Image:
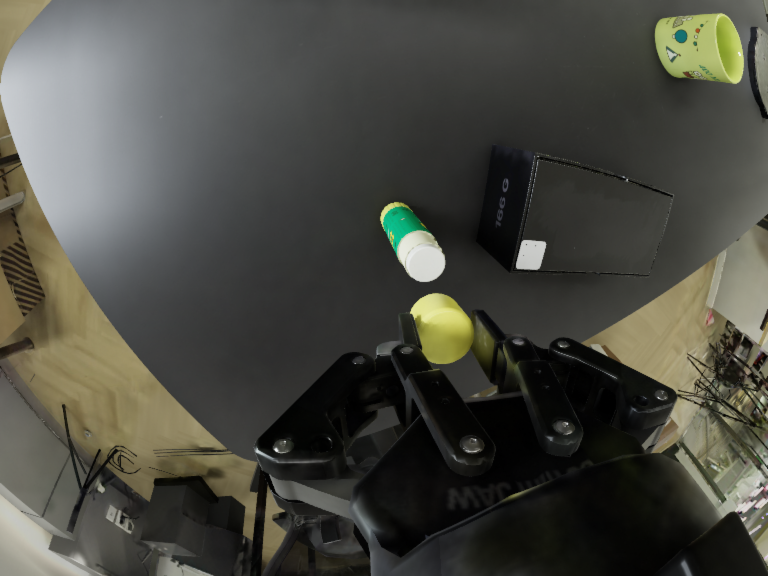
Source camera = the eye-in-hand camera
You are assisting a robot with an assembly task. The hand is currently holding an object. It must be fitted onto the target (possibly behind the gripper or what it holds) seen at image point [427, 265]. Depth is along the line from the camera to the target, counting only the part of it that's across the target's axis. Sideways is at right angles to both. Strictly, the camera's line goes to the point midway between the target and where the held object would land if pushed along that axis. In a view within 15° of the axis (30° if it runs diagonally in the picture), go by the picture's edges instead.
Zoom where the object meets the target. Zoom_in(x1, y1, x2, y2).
zoom_in(320, 200, 520, 400)
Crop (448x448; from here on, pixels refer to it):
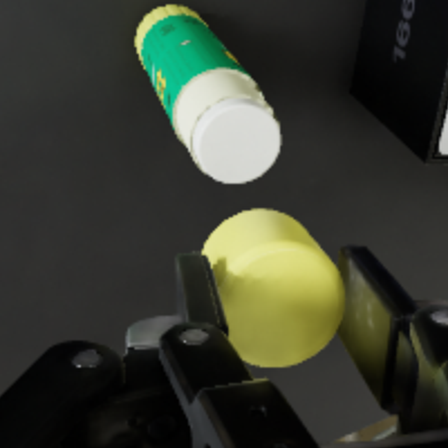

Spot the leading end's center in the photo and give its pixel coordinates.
[258, 267]

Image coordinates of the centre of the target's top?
[239, 145]

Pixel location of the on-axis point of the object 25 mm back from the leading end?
[277, 301]

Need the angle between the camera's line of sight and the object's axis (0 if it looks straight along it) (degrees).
21 degrees

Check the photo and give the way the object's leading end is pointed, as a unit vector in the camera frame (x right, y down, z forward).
[-0.03, -0.23, 0.97]

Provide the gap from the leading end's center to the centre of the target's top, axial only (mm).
32.2 mm

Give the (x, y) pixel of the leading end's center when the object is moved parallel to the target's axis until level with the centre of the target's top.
[228, 207]

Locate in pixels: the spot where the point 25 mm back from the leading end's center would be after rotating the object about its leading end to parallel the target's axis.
[287, 325]

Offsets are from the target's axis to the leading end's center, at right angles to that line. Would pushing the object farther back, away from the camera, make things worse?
Yes

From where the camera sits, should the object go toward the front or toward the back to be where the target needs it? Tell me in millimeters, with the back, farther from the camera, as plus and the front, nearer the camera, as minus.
-16.0 mm

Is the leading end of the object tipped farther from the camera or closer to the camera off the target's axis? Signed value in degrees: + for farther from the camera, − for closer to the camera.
16

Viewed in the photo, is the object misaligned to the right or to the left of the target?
Left

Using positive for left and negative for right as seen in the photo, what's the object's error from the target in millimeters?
+11.6 mm
